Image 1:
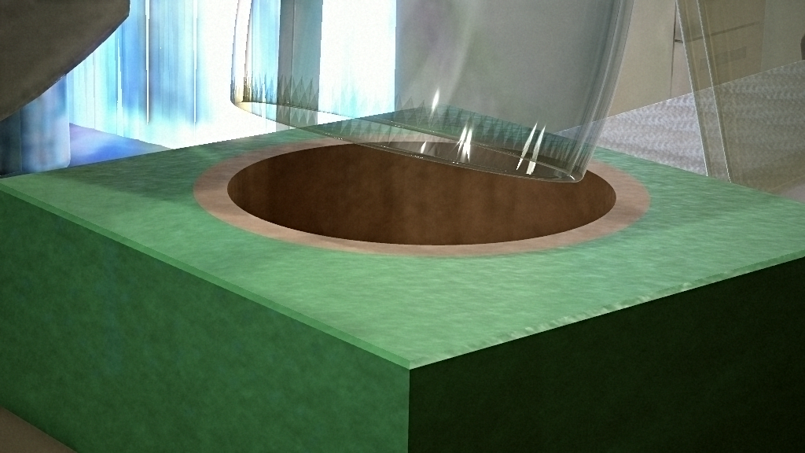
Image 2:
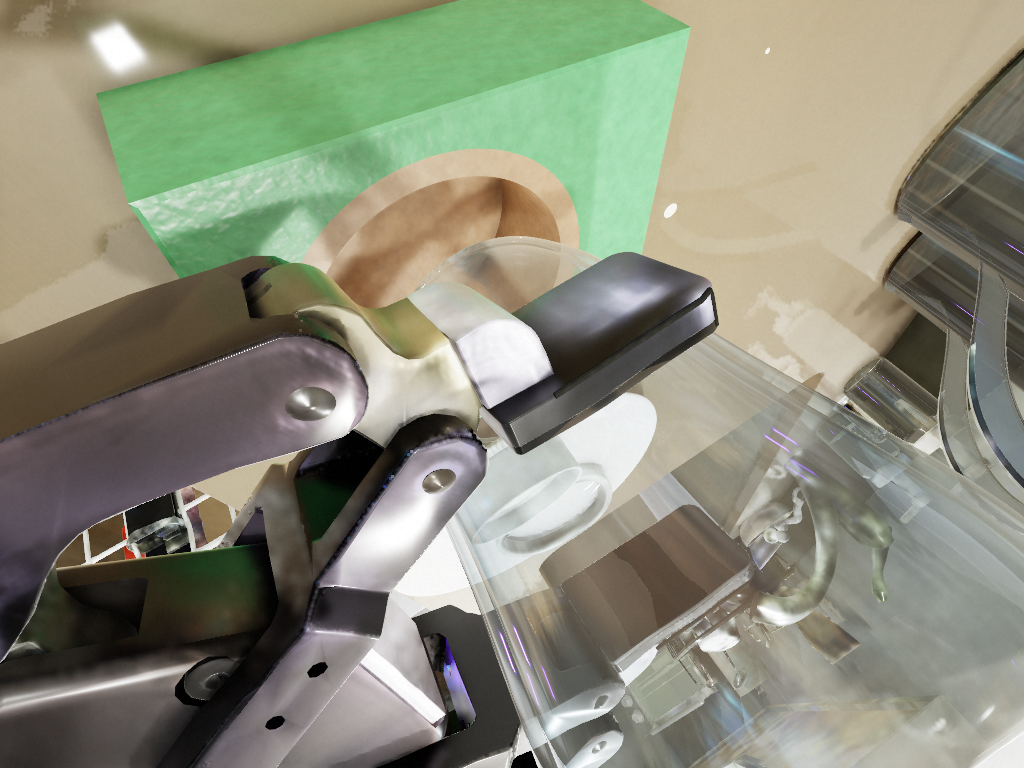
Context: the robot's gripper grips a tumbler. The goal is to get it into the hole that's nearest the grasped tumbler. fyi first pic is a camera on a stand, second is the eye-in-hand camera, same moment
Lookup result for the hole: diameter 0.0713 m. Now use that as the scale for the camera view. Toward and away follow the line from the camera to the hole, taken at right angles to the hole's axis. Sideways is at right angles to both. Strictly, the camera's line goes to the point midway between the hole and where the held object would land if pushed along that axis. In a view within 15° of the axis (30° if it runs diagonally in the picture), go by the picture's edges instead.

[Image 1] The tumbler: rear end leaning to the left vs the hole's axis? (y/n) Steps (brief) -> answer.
Leading end at [405, 143]
20 mm back along its center line: [430, 32]
If it were straight, that would be at [407, 30]
The difference has a component of 22.6 px to the right
At about 5.78 px/mm, that's 22.6 / 5.78 = 3.9 mm
Its rear end leans asin(3.9 / 20) = 11° that way, so its leading end points to the left
Answer: no
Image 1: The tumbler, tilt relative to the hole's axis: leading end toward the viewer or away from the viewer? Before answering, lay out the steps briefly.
If it were straight, the tumbler would be seen about 76° from end-on
It's seen about 94° from end-on
Its rear end leans 94 - 76 = 18° away from the viewer, so its leading end points toward the viewer
Answer: toward
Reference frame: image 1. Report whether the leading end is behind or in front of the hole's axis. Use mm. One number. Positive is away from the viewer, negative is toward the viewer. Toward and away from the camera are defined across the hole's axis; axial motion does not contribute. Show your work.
Image 1: leading end at [405, 143], hole at [421, 188]
Image 2: leading end at [504, 348], hole at [448, 303]
Let g be the gap along the axis, d the offset away from image 1's camera, and s the offset to the right in image 1
s ≈ -3.1 mm
In image 1 it looks 7.7 mm out along the axis: 0.96 g + 0.26 d = 7.7
In image 2 it looks 18.9 mm out along the axis: 0.75 g - 0.57 d - 0.33 s = 18.9
Solving: g = 12.2 mm, d = -15.3 mm
Answer: -15.3
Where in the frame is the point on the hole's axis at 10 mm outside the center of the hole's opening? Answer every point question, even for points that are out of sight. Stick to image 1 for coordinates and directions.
[422, 135]
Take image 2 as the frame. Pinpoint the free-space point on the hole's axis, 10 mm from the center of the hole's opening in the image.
[466, 327]
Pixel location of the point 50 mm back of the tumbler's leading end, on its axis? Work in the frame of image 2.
[593, 453]
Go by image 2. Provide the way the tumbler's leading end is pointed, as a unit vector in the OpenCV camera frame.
[-0.38, -0.48, 0.79]
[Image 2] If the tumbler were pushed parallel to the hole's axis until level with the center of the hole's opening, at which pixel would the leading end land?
[482, 320]
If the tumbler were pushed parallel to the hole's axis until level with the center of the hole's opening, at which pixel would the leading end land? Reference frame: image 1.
[403, 210]
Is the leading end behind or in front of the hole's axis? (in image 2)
behind
